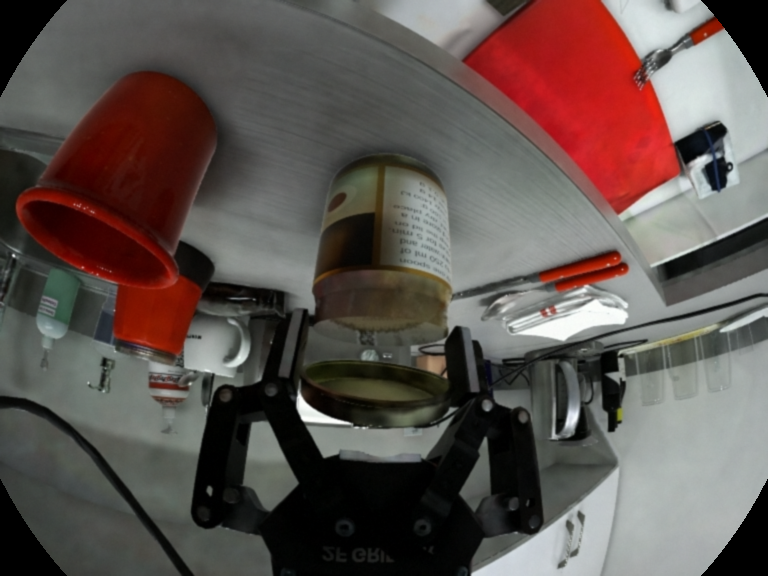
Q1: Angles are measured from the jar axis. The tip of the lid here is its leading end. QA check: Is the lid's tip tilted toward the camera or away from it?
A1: The tip is tilted 19° toward the camera.

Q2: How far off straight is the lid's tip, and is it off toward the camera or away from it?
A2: 19°, toward the camera

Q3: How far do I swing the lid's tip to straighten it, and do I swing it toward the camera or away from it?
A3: 19°, away from the camera

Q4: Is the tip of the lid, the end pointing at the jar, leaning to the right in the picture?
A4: Yes
